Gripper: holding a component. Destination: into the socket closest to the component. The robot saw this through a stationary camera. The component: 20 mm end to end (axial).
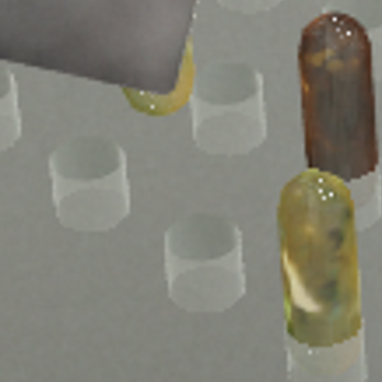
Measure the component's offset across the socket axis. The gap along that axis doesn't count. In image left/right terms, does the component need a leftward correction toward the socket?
No

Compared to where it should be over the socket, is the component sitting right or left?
left
